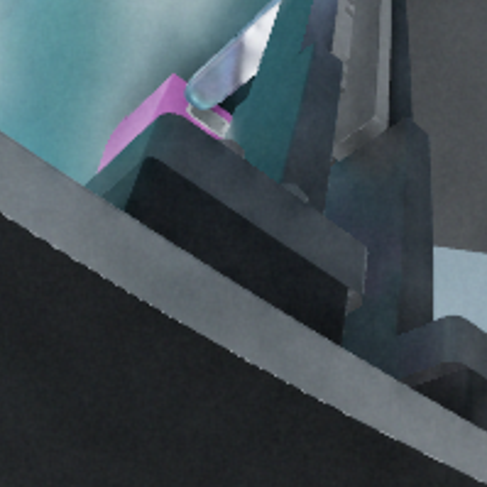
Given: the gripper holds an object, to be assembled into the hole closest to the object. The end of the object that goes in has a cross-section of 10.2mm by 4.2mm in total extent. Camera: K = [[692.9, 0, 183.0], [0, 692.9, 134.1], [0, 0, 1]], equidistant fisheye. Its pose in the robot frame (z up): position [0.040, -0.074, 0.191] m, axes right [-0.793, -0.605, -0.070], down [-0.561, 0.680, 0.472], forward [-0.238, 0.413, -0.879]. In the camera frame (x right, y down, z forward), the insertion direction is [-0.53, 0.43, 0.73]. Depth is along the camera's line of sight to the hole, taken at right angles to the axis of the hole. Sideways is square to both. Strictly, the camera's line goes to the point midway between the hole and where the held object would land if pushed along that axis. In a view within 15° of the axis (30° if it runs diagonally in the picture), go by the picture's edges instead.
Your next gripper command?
Swing the object's tail end 2° nearer to the camera, pivoting on its leading end. Shift the object 6.1 mm toward the bottom of the picture and 2.3 mm further from the camera. Then guide it straight in.
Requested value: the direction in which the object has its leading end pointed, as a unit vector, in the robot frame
[0.01, 0.93, -0.37]
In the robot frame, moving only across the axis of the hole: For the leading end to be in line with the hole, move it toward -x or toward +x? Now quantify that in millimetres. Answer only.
-x, 6.5 mm
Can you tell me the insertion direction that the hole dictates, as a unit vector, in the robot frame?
[0.00, 0.92, -0.40]
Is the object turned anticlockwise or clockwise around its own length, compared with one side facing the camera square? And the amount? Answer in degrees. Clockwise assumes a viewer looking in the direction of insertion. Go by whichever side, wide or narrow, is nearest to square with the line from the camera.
Anticlockwise, 18°
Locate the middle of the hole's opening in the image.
(208, 117)
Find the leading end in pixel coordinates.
(193, 101)
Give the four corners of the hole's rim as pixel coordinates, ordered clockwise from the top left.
(194, 99), (226, 122), (221, 136), (188, 112)
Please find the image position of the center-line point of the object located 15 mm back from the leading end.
(225, 73)
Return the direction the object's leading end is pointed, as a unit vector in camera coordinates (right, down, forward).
[-0.54, 0.45, 0.71]
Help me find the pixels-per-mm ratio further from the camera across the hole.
2.5
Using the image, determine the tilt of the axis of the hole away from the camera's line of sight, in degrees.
45°
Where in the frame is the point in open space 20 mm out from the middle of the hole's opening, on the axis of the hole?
(251, 82)
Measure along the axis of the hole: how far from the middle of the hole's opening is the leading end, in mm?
1.9 mm
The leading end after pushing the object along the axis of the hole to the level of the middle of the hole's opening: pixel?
(189, 104)
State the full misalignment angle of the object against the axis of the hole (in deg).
2°
